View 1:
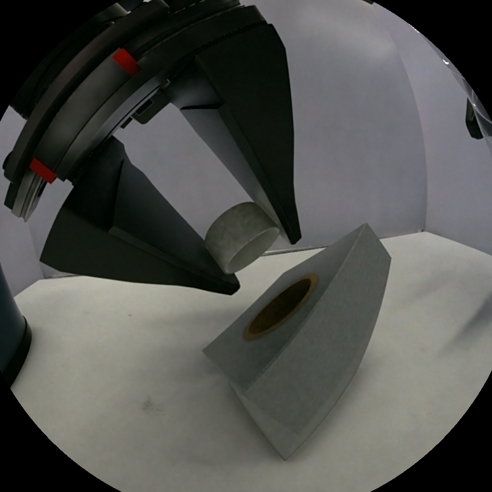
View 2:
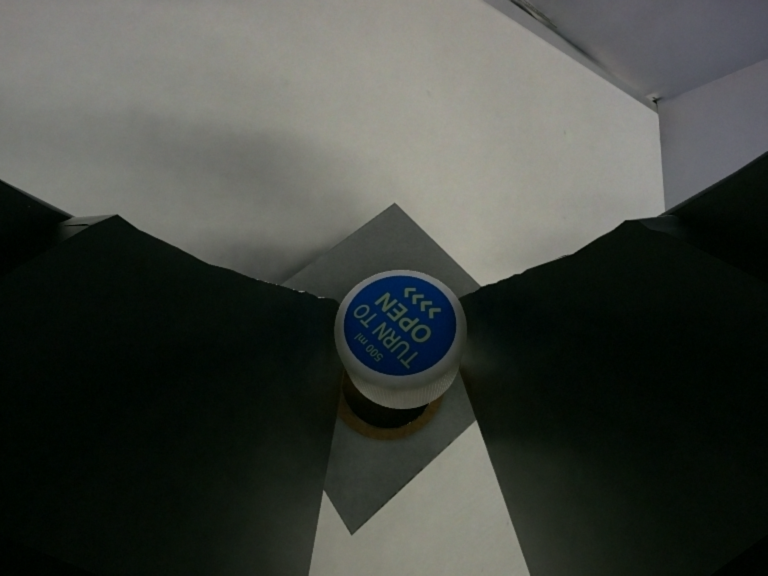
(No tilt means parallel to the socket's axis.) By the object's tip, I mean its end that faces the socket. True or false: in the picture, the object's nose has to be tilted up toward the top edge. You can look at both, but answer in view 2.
True
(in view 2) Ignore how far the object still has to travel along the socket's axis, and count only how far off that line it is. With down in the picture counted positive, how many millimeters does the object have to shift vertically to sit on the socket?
3.7 mm
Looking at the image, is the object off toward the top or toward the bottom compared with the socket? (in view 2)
It's off toward the top of the image.
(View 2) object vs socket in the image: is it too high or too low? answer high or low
high
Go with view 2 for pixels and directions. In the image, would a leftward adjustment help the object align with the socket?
Yes
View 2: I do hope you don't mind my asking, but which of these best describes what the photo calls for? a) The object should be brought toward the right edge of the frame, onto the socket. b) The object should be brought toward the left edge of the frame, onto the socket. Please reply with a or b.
b
